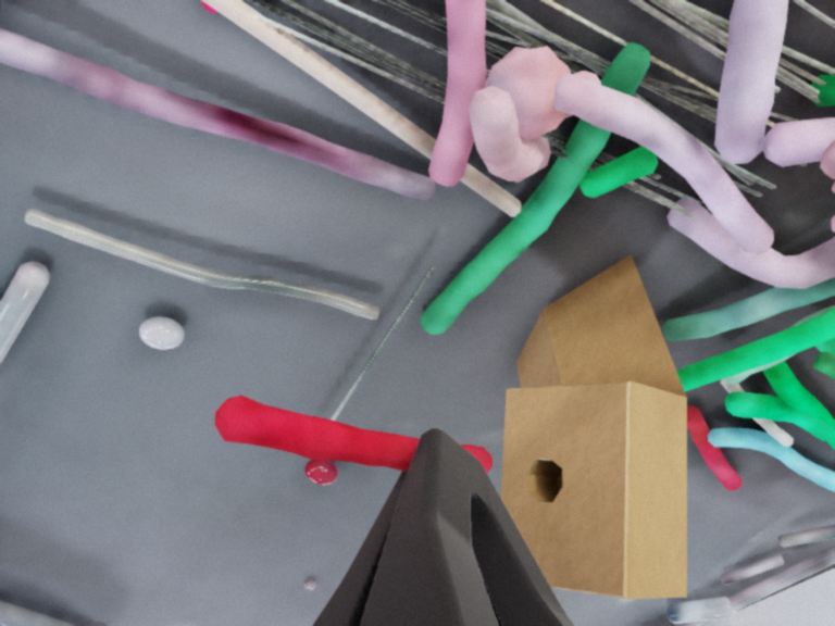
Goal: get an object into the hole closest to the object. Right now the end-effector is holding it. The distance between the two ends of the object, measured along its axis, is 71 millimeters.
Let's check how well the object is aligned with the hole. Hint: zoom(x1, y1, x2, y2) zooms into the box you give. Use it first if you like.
zoom(450, 390, 600, 540)
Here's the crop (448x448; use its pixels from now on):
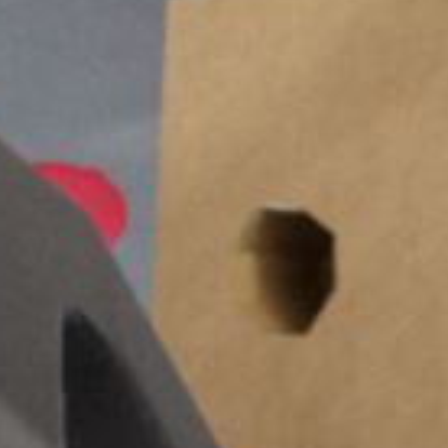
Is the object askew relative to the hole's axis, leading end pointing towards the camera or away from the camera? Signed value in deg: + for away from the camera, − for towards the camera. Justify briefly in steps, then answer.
Leading end at (103, 215)
10 mm back along its center line: (25, 201)
If it were straight, that would be at (3, 200)
The difference has a component of 20.2 px towards the camera
At about 11.12 px/mm, that's 20.2 / 11.12 = 1.8 mm
Its tail end leans asin(1.8 / 10) = 10° that way, so its leading end points away from the camera
Answer: 10
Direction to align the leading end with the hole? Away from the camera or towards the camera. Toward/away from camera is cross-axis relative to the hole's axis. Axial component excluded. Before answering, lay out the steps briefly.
Leading end at (103, 215), hole at (282, 268)
Gap along the axis ≈ 10.7 mm
Pushed straight in, it lands at (201, 229)
Its miss has a component of 84.3 px away from the camera
Scale that way ≈ 11.34 px/mm
Offset = 84.3 / 11.34 = 7.4 mm
Answer: towards
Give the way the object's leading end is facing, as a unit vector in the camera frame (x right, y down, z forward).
[0.57, 0.23, 0.79]
